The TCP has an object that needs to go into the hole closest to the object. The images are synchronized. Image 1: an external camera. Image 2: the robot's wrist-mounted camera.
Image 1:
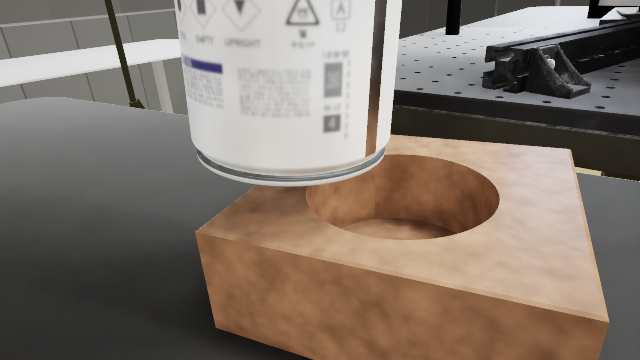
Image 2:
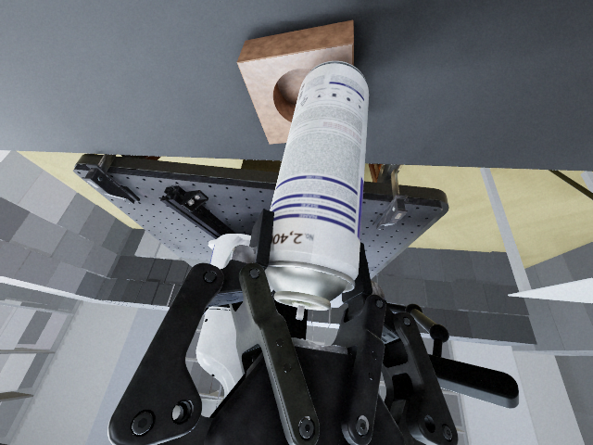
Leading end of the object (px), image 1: [292, 146]
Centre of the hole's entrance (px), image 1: [398, 188]
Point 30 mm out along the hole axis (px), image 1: [400, 98]
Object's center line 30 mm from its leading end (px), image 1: [290, 48]
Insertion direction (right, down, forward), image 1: [0.06, 0.91, 0.42]
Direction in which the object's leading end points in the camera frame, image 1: [-0.01, 0.90, 0.43]
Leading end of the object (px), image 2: [333, 94]
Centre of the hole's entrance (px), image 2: [303, 100]
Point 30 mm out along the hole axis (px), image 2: [300, 120]
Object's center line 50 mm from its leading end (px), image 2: [327, 135]
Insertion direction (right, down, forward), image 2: [0.10, -0.88, 0.46]
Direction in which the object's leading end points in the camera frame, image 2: [0.17, -0.89, 0.43]
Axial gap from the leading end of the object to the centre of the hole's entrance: 16.2 mm
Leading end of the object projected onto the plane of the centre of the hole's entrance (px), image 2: [334, 83]
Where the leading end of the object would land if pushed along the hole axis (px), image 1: [296, 192]

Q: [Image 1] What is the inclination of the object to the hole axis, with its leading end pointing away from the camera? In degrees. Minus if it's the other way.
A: 0

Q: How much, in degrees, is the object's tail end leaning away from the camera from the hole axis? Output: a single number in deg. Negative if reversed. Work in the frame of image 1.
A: 0
